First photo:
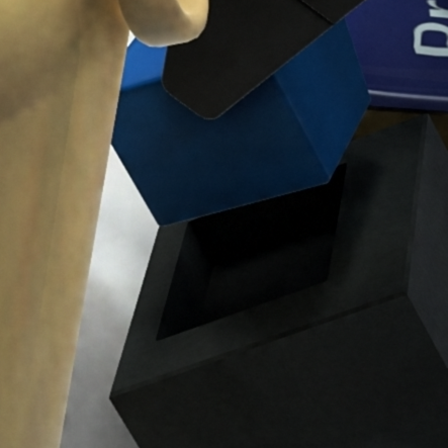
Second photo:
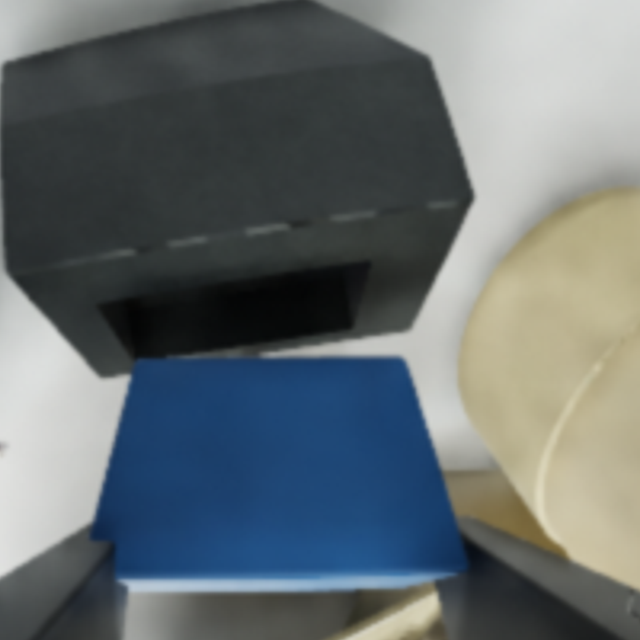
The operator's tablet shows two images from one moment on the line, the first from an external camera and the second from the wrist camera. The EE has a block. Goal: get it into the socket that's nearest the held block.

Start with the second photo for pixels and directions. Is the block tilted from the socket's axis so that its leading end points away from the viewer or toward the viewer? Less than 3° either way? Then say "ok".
away
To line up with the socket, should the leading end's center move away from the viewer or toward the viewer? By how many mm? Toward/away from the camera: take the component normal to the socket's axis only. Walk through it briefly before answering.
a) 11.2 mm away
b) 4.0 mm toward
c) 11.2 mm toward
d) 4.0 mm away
The second photo: leading end at (264, 392), socket at (239, 317)
The first photo: leading end at (267, 164), socket at (253, 249)
Let g be the gap along the axis, d the offset away from the second photo's camera, and s the offset to the right in the second photo
s ≈ 2.1 mm
In the second photo it looks 11.6 mm out along the axis: 0.95 g + 0.32 d = 11.6
In the first photo it looks 9.8 mm across the axis (right is positive): -0.94 d - 0.35 s = 9.8
Solving: g = 16.0 mm, d = -11.2 mm
So: a
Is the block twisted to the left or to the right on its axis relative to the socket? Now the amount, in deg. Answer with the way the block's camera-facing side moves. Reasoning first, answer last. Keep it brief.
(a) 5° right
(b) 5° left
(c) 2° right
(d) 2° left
Across its leading end, its midline runs from (142, 393) to (383, 391)
Matched to the socket, that would run from (144, 397) to (385, 388)
So it's rolled about 5° to the right
So: a
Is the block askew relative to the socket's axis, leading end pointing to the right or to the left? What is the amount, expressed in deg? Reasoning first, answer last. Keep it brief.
Leading end at (264, 392)
20 mm back along its center line: (267, 525)
If it were straight, that would be at (284, 524)
The difference has a component of 16.6 px to the left
At about 6.9 px/mm, that's 16.6 / 6.9 = 2.4 mm
Its tail end leans asin(2.4 / 20) = 7° that way, so its leading end points to the right
So: right, 7°
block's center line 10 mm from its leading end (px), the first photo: (247, 115)
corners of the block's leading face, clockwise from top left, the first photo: (211, 145), (373, 100), (329, 184), (157, 230)
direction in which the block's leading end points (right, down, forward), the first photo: [0.39, 0.88, 0.26]
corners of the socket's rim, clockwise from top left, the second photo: (94, 304), (372, 259), (353, 329), (135, 363)
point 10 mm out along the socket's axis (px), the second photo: (248, 374)
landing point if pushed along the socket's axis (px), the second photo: (248, 292)
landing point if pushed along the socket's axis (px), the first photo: (307, 235)
